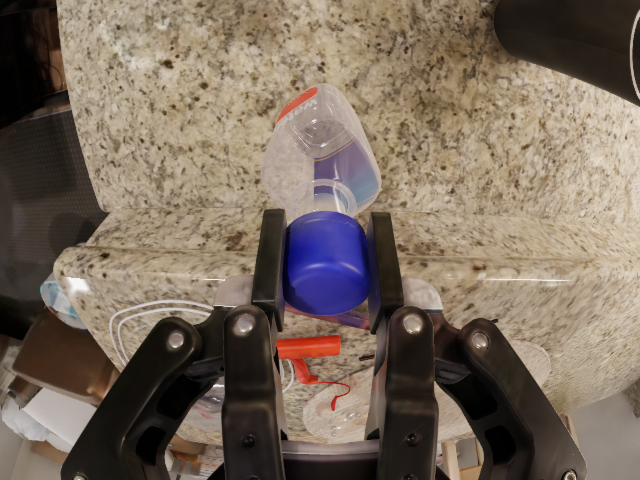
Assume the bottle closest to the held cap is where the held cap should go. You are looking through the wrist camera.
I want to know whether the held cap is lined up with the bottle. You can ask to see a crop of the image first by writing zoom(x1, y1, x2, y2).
zoom(200, 140, 410, 350)
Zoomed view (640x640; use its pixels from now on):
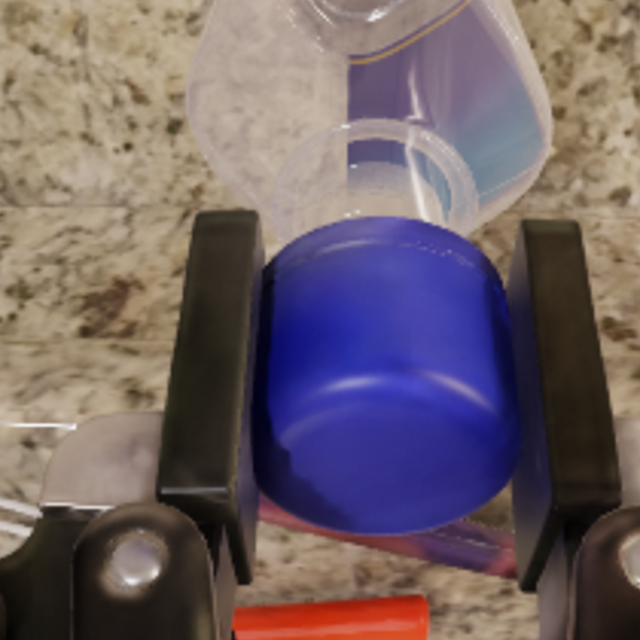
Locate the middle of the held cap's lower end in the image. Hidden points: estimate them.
(378, 311)
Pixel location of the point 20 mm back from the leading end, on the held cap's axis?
(382, 447)
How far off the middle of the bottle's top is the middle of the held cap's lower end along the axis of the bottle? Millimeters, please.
21.6 mm
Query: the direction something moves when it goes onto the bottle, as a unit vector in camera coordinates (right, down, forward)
[-0.01, -0.61, 0.79]
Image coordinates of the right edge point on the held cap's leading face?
(506, 308)
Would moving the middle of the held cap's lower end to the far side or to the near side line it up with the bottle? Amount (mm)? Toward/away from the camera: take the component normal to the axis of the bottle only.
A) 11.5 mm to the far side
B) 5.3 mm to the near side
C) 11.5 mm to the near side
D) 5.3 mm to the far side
A
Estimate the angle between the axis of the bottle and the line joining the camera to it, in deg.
36 degrees
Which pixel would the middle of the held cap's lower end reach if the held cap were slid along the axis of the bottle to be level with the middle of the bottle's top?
(376, 214)
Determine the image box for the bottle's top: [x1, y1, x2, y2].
[289, 207, 464, 348]
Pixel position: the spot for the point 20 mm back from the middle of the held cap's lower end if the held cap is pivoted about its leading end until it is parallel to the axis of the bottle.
(382, 429)
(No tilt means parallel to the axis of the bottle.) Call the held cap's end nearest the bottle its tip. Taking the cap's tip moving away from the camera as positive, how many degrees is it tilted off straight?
-8°
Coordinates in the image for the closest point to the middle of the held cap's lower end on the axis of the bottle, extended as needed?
(379, 382)
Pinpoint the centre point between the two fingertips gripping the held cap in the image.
(380, 265)
